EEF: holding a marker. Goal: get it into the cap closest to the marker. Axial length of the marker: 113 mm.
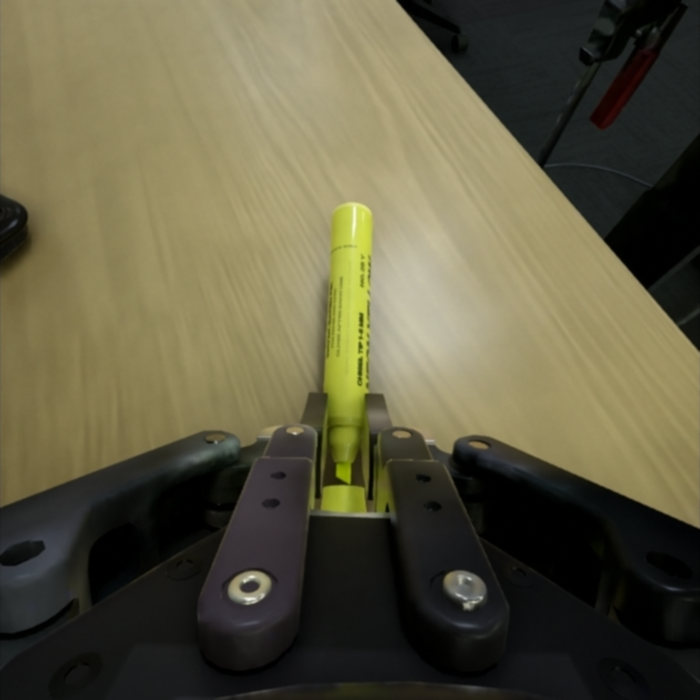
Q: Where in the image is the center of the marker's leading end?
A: (345, 484)
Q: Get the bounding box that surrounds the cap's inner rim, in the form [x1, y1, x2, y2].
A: [325, 485, 361, 491]
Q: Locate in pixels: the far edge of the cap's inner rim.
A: (343, 491)
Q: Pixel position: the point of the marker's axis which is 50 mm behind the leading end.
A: (350, 349)
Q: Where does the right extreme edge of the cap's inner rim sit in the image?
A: (362, 488)
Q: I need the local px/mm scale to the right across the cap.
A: 2.8
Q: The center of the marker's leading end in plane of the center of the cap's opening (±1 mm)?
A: Yes
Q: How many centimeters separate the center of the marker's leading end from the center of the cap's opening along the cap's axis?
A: 0.08 cm
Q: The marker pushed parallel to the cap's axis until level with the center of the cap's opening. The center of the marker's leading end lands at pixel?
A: (345, 486)
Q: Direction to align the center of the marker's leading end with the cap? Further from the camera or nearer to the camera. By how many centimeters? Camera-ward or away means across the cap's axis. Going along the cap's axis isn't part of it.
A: Hard to tell from this view: somewhere between 0.40 cm nearer and 0.70 cm further. I'd look again from closer, or from another side.
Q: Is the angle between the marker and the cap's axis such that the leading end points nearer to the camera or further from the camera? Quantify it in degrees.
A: Further, 7.2°
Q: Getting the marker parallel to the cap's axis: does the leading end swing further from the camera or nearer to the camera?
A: Nearer
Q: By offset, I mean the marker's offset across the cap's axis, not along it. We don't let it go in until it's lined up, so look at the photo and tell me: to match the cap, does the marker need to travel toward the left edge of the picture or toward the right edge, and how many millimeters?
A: Toward the left edge, 0.7 mm
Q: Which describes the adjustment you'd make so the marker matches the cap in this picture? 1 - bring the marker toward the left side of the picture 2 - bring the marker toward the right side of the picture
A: 1
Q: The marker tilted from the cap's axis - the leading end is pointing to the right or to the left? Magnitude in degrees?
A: Left, 1.2°
